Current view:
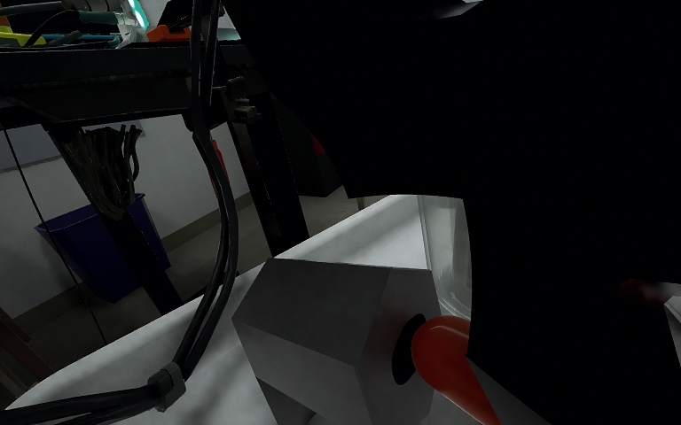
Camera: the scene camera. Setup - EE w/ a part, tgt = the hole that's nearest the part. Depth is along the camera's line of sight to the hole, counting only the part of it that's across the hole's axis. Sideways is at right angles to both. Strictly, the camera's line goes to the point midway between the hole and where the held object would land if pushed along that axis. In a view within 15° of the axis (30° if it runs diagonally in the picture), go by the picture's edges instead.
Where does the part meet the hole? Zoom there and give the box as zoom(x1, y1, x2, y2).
zoom(330, 220, 530, 420)
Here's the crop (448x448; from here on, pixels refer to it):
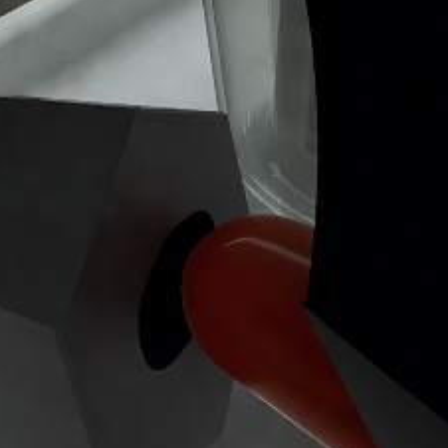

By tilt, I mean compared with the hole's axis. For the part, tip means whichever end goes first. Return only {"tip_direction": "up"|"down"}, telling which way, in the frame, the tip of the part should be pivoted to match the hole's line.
{"tip_direction": "down"}

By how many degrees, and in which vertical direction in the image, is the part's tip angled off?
15° up

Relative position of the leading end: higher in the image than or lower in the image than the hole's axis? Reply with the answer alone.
higher

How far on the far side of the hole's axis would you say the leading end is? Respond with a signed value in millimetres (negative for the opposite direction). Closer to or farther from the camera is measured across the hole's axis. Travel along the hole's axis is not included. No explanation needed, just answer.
1.6

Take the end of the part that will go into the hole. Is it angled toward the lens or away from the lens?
Away from the lens
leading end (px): (203, 255)
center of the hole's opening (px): (182, 284)
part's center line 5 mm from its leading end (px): (241, 277)
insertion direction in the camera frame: [-0.74, 0.06, 0.67]
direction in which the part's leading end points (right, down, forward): [-0.55, -0.11, 0.83]
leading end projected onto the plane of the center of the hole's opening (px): (193, 253)
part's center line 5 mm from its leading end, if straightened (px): (247, 266)
